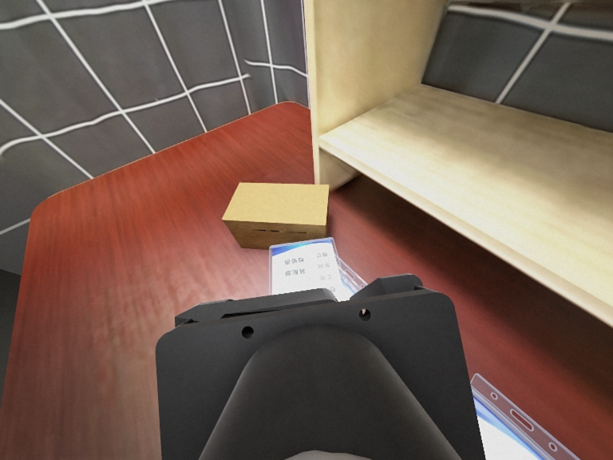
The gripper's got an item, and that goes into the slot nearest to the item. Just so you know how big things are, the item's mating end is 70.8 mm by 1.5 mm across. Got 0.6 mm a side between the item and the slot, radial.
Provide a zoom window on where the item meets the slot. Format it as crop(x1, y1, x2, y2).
crop(230, 160, 390, 320)
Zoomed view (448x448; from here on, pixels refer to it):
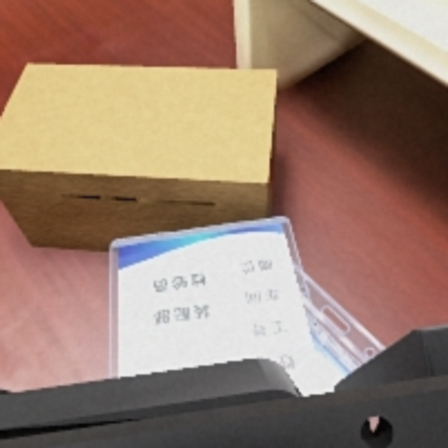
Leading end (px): (199, 227)
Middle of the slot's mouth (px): (145, 200)
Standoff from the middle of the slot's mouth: 10.4 mm
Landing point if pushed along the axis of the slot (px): (203, 206)
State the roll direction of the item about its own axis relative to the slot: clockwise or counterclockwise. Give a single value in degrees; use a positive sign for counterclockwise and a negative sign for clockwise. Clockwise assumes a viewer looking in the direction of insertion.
0
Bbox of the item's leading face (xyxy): [113, 214, 285, 240]
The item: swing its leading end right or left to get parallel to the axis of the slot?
Right
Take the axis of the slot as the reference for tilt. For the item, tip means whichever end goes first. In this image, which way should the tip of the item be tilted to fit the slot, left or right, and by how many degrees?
Right, 13 degrees
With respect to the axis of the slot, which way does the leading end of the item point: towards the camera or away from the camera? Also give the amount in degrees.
Away, 8°
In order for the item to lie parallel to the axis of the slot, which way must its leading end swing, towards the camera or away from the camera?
Towards
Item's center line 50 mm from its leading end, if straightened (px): (179, 351)
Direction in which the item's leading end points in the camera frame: [-0.12, -0.75, 0.66]
